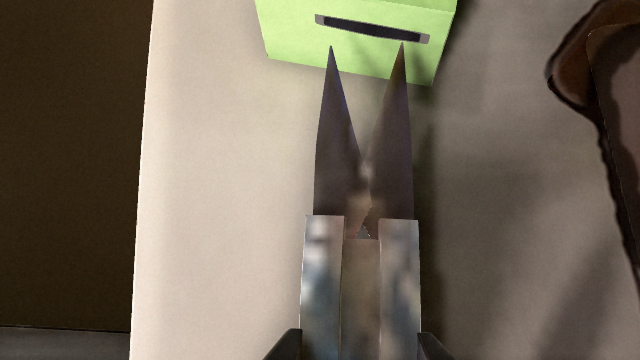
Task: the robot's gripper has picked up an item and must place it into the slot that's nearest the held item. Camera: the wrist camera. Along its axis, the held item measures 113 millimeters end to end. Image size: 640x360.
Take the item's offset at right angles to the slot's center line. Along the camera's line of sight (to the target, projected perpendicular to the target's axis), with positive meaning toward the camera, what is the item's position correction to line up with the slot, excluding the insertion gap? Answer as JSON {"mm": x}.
{"mm": -5}
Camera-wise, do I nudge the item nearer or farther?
farther
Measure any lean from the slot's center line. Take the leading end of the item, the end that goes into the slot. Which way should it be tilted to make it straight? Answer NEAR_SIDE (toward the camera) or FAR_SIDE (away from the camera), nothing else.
FAR_SIDE
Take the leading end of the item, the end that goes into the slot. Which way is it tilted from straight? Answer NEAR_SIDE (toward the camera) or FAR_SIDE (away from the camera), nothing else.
NEAR_SIDE
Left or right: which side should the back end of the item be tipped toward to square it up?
Left
